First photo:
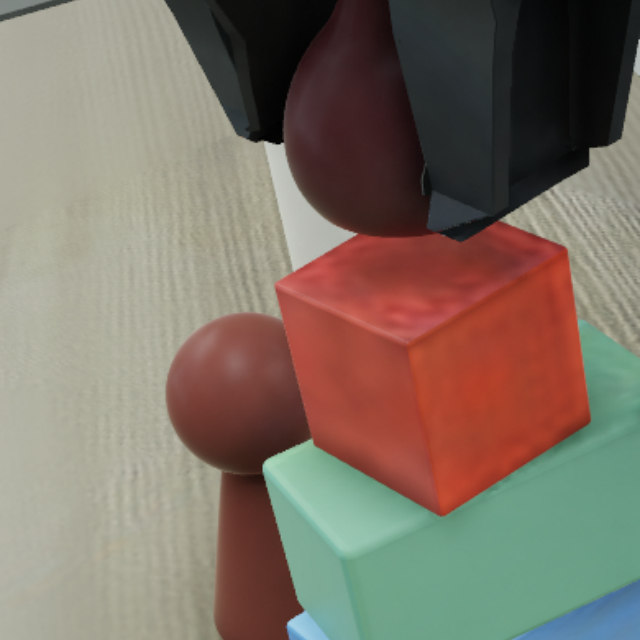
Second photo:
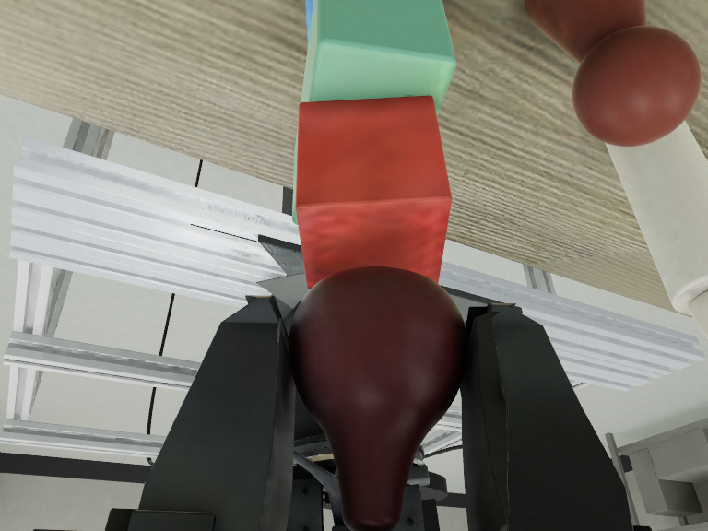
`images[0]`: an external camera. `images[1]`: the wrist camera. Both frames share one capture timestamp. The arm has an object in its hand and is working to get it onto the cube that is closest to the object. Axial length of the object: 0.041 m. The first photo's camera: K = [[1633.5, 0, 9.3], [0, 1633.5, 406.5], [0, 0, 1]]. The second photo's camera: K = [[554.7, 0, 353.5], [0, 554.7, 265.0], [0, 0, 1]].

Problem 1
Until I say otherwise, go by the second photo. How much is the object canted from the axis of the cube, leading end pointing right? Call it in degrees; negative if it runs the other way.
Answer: 5
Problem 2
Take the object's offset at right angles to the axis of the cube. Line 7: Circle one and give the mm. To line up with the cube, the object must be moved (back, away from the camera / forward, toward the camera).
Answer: Forward, toward the camera, 2.3 mm
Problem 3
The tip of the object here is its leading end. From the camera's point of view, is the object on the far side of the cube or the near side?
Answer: The far side
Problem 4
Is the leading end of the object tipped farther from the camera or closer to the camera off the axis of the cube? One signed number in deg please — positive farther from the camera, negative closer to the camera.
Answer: 0
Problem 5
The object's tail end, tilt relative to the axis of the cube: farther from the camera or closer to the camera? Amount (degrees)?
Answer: 0°
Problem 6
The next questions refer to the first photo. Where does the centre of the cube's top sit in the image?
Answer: (415, 261)
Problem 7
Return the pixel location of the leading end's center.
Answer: (414, 182)
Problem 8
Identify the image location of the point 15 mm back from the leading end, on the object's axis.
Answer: (404, 84)
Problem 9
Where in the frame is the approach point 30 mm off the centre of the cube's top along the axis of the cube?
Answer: (379, 64)
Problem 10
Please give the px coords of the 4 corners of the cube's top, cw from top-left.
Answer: (267, 278), (427, 190), (575, 243), (401, 344)
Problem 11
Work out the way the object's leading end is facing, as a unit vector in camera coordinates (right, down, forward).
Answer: [0.23, 0.78, 0.58]
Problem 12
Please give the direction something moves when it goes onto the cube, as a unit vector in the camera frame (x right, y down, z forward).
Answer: [0.28, 0.81, 0.51]
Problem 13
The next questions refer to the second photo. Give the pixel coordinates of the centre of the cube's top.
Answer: (374, 251)
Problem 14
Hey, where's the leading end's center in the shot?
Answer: (378, 305)
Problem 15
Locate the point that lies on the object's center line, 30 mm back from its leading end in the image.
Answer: (373, 463)
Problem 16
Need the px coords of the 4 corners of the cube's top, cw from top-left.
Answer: (293, 205), (457, 200), (438, 287), (306, 292)
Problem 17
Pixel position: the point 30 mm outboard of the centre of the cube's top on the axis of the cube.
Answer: (384, 392)
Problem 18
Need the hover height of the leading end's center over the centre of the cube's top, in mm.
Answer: 11.3 mm
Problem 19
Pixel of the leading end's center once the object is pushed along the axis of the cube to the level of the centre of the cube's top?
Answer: (375, 257)
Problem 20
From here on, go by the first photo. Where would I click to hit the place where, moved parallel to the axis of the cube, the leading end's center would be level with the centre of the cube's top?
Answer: (426, 254)
